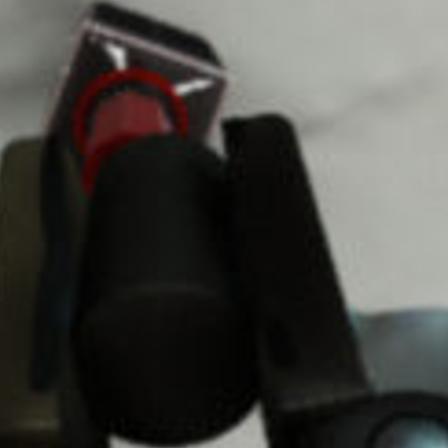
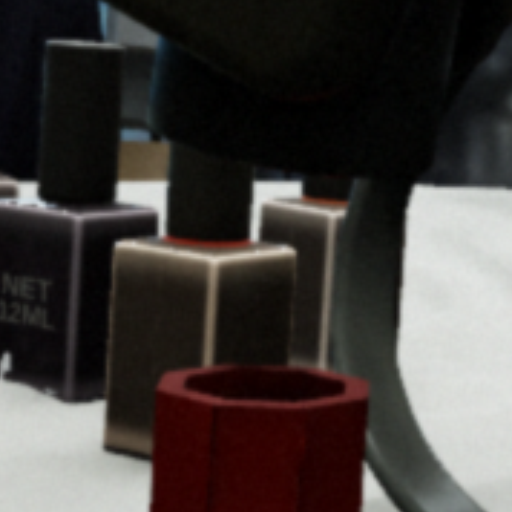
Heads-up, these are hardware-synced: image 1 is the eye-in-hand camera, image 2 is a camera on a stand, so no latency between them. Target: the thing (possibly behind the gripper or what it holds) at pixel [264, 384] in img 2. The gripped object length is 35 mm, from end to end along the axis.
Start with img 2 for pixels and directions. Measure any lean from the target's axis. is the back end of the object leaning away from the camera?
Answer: no
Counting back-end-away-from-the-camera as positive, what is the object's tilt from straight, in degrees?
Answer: -6.0 degrees
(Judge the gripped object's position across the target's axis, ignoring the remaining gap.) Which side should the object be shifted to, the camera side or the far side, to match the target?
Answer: The camera side, 4 mm.
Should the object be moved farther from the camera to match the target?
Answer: No
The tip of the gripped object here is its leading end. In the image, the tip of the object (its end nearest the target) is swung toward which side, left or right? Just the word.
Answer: left
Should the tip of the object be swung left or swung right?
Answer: It should be swung right.
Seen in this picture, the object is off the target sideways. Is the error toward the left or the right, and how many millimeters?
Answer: Toward the right, 1 mm
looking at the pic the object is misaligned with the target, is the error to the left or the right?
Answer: to the right
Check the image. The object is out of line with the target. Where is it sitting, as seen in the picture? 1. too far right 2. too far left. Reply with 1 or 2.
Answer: 1
